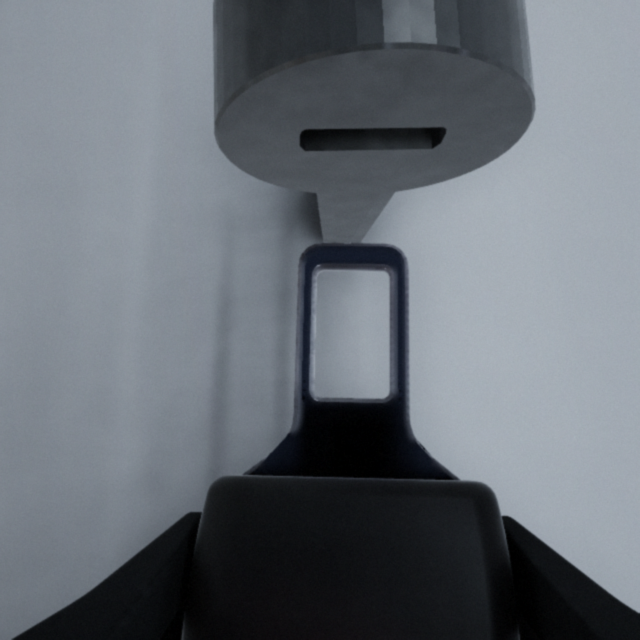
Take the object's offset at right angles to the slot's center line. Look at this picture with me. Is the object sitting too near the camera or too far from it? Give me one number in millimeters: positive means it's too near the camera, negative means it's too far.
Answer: -5.9 mm

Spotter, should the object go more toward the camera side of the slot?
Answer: Yes

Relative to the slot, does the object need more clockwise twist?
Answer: Yes.

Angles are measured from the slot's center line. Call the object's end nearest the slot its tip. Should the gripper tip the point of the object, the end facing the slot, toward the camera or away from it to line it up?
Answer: Toward the camera

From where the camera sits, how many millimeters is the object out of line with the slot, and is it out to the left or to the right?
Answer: 4.3 mm, to the left

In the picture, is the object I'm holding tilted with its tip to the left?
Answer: No

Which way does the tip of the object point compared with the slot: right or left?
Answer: Right
